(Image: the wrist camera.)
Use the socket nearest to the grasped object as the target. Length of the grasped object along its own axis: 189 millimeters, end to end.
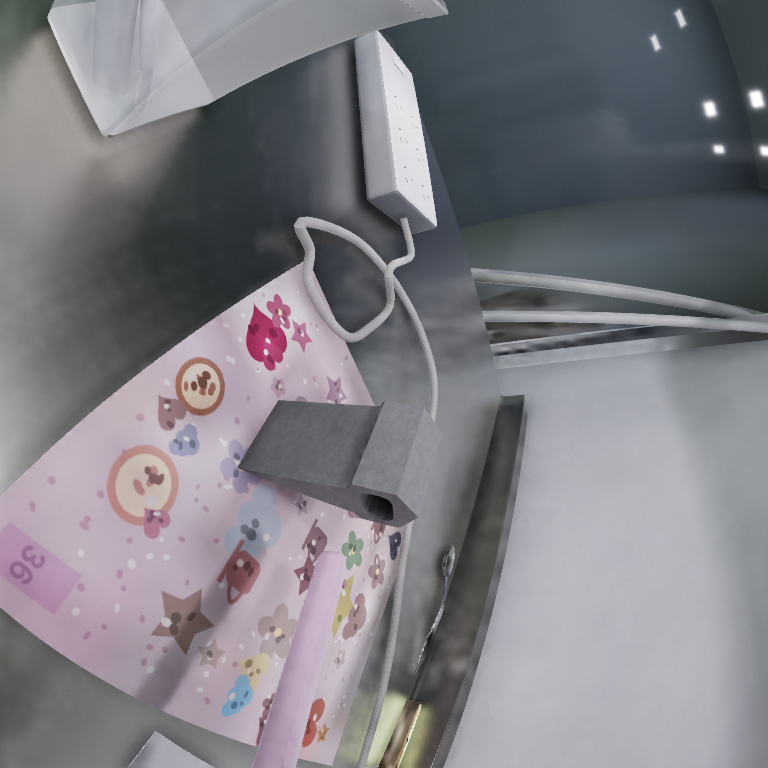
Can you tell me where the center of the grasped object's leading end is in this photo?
(333, 560)

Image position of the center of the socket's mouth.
(376, 507)

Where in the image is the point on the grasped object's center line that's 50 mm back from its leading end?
(291, 702)

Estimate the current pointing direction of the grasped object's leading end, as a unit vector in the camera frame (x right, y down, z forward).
[0.14, -0.46, 0.88]

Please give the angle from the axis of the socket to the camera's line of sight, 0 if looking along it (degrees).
66°

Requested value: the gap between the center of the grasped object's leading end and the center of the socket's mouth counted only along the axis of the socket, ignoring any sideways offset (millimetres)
23.7 mm

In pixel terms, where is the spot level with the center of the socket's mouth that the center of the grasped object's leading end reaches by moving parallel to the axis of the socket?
(356, 501)

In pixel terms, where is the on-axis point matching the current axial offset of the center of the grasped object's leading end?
(354, 568)

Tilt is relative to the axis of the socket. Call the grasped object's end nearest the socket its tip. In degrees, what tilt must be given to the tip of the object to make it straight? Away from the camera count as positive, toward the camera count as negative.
-19°

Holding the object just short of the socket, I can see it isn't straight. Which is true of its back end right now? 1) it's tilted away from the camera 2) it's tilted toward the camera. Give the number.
2

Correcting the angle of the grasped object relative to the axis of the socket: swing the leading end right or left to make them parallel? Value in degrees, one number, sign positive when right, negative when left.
4

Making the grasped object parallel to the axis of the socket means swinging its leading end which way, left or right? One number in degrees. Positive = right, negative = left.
4

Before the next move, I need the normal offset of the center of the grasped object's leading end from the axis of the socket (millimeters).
7.4 mm
